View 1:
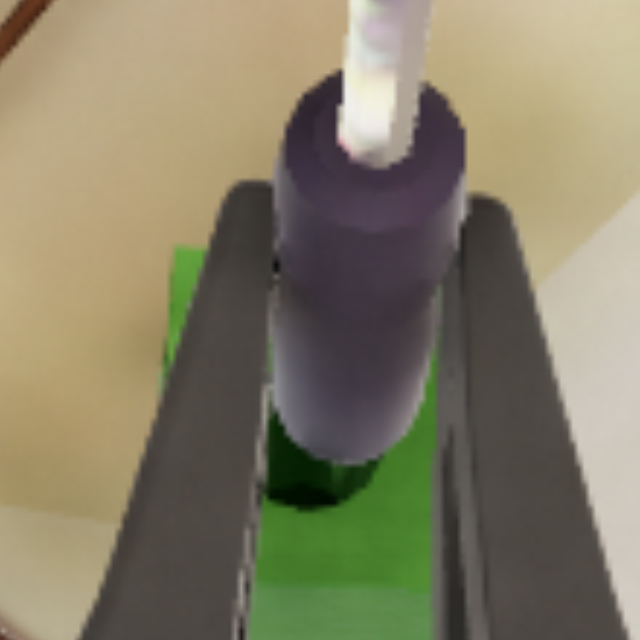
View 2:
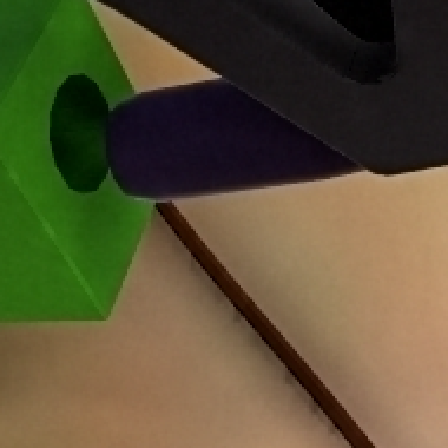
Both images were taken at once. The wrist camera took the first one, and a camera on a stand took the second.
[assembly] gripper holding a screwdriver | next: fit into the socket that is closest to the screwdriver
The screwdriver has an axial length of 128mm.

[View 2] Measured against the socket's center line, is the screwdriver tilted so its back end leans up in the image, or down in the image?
up

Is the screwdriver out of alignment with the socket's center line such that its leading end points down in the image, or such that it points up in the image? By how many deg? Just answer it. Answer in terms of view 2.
down, 4°

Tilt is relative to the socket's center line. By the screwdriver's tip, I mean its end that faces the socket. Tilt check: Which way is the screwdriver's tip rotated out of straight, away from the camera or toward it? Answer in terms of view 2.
The tip is rotated 3° away from the camera.

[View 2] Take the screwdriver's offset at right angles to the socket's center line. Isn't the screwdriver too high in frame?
No

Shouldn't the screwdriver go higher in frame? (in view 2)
Yes

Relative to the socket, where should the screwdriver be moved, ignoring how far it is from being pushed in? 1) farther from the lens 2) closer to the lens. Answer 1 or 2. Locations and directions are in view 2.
1

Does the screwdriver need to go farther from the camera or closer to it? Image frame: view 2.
Farther from the camera, by 2.1 mm.
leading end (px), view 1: [344, 403]
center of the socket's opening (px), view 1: [308, 433]
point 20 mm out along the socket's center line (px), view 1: [315, 338]
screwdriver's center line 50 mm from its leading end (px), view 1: [372, 160]
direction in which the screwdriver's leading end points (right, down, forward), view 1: [0.01, 0.51, 0.86]
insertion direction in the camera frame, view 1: [0.00, 0.58, 0.81]
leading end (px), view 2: [125, 150]
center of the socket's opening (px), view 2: [83, 133]
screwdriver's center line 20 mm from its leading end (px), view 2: [280, 128]
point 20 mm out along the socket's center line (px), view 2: [237, 124]
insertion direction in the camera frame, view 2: [-0.96, 0.07, 0.27]
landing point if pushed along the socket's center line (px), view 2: [74, 153]
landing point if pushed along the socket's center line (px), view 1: [341, 433]
